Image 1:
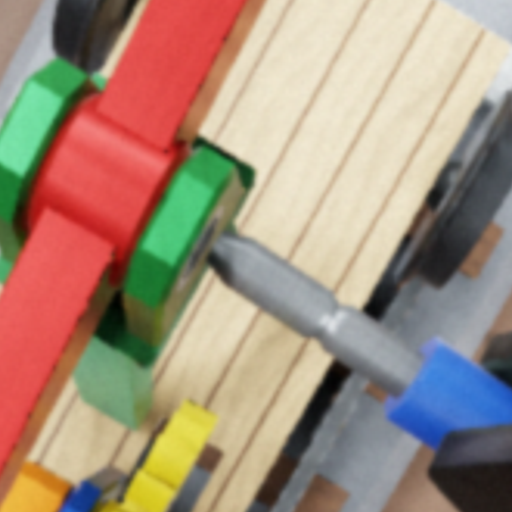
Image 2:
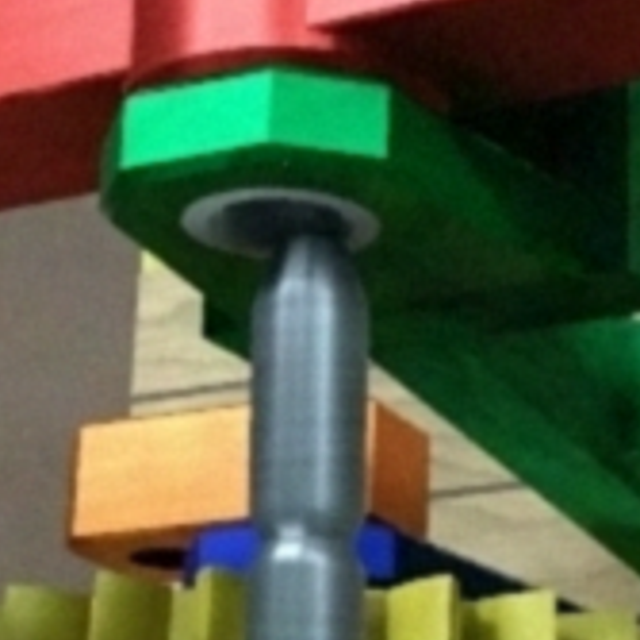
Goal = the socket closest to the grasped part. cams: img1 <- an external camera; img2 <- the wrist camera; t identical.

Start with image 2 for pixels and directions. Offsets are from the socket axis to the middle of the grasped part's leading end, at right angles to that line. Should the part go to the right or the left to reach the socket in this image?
The left
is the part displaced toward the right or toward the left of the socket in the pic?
toward the right
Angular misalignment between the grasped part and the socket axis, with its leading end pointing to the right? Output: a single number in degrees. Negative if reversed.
-1
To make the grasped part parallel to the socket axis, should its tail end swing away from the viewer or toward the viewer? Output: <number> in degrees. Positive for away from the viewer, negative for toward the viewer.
-6
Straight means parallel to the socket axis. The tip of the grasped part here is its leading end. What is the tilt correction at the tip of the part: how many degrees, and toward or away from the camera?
6° away from the camera
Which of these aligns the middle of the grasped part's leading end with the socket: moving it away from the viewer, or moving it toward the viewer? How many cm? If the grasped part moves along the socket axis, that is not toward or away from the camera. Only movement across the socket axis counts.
0.04 cm toward
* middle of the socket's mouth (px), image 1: (199, 248)
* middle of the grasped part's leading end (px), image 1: (213, 244)
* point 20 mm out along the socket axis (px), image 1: (333, 327)
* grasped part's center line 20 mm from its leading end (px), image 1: (340, 329)
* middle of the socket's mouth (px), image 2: (281, 222)
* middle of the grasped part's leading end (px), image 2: (311, 245)
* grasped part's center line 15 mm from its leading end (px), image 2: (307, 493)
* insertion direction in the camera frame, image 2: [0.01, -0.92, 0.39]
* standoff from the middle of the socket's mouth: 0.12 cm
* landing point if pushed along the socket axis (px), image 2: (312, 225)
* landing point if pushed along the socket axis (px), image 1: (205, 239)
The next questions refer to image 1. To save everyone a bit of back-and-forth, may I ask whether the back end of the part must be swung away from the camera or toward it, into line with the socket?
Toward
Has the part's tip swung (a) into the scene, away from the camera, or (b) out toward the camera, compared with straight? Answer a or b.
b
